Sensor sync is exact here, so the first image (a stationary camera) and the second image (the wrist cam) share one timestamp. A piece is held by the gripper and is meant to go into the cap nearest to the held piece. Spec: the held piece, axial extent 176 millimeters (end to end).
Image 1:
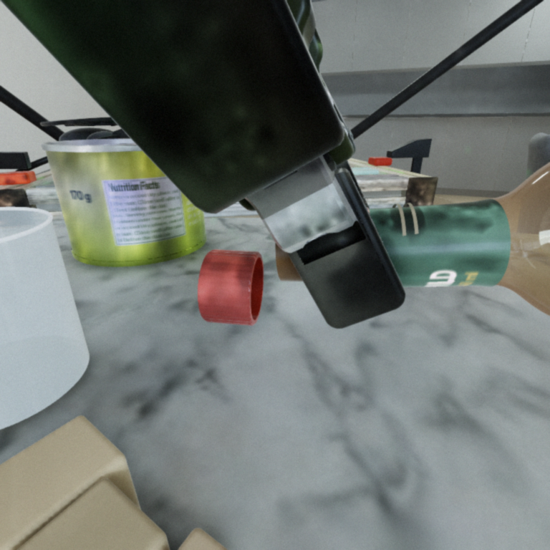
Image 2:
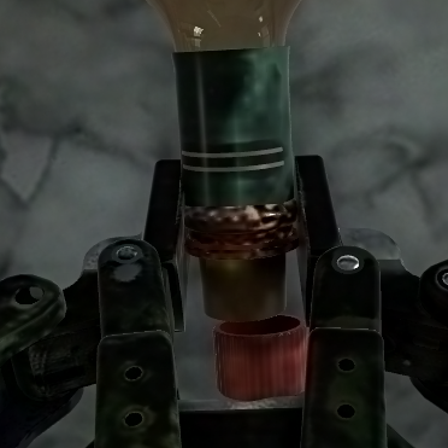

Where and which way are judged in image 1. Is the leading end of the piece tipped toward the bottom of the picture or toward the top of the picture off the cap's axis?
Down

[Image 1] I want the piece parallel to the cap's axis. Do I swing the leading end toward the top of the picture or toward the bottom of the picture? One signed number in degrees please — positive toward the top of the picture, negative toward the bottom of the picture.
+5

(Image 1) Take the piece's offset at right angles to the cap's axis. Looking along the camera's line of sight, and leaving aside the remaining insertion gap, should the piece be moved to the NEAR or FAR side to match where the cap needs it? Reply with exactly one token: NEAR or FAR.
FAR

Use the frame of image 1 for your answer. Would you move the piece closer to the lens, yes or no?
No

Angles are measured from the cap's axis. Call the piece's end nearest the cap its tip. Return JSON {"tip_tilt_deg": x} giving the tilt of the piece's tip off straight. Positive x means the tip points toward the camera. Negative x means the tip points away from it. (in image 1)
{"tip_tilt_deg": -3}
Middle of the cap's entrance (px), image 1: (257, 288)
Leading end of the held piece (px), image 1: (280, 250)
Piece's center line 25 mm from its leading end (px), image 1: (363, 247)
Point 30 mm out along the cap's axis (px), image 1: (352, 294)
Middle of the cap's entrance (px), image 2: (259, 324)
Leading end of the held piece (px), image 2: (245, 308)
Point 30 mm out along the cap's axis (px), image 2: (252, 204)
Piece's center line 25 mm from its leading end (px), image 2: (239, 202)
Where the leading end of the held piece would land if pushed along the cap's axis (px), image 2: (246, 338)
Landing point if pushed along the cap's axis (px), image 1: (258, 249)
